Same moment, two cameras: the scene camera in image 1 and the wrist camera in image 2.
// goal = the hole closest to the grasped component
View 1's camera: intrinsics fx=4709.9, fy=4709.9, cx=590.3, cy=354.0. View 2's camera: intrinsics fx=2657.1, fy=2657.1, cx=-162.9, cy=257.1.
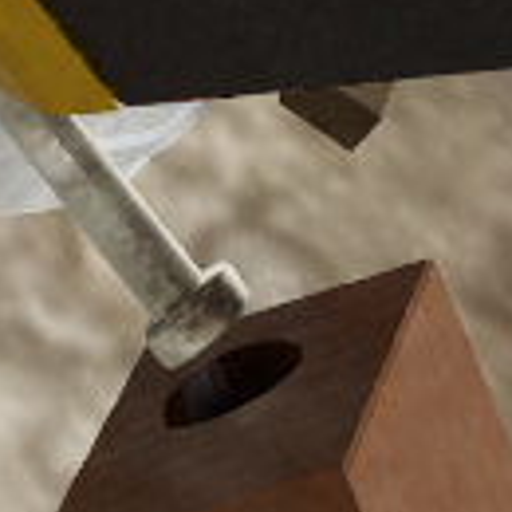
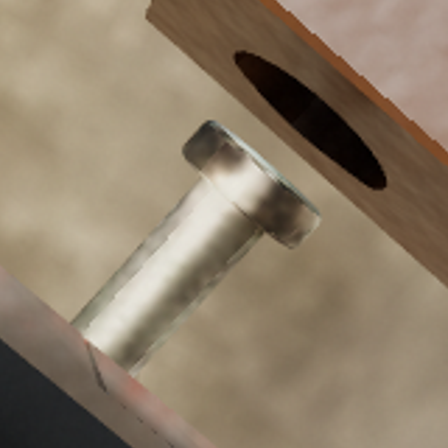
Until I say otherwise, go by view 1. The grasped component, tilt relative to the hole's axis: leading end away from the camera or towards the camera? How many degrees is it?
5° towards
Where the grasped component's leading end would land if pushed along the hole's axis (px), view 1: (234, 380)
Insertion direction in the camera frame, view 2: [0.68, -0.73, 0.09]
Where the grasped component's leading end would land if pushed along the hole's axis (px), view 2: (312, 118)

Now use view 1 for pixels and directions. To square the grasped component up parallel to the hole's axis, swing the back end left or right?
Right

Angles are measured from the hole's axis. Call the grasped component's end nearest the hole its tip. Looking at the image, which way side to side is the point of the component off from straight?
Right
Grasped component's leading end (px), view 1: (211, 329)
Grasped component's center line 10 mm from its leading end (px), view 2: (161, 284)
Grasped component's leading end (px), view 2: (268, 165)
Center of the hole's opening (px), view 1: (232, 380)
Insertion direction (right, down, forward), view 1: [0.36, 0.87, 0.34]
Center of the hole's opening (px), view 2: (311, 118)

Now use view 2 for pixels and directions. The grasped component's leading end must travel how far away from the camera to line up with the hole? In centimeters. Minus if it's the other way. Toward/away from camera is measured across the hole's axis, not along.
0.01
